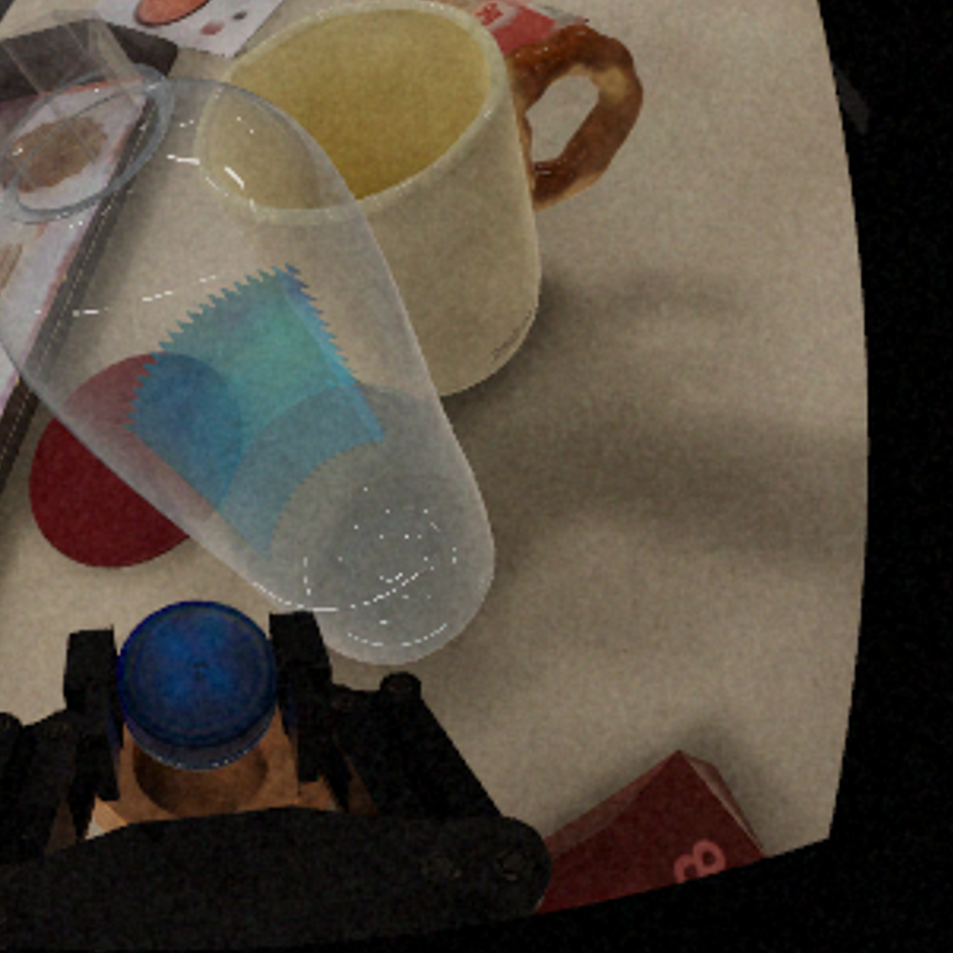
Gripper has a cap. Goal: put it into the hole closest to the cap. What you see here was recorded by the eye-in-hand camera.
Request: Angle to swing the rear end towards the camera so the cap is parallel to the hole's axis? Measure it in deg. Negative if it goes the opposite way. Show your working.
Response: If it were straight, the cap would be seen about 27° from end-on
It's seen about 20° from end-on
Its rear end leans 27 - 20 = 7° towards the camera, so its leading end points away from the camera
So: -7
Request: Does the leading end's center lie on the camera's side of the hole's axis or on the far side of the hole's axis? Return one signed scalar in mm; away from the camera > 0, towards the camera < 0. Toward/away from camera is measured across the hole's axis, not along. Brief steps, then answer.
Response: Leading end at (198, 699), hole at (200, 756)
Gap along the axis ≈ 34.8 mm
Pushed straight in, it lands at (200, 764)
Its miss has a component of 8.0 px towards the camera
Scale that way ≈ 3.77 px/mm
Offset = 8.0 / 3.77 = 2.1 mm
So: -2.1
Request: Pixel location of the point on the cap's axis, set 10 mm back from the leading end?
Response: (197, 682)
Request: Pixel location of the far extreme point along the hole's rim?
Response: (198, 697)
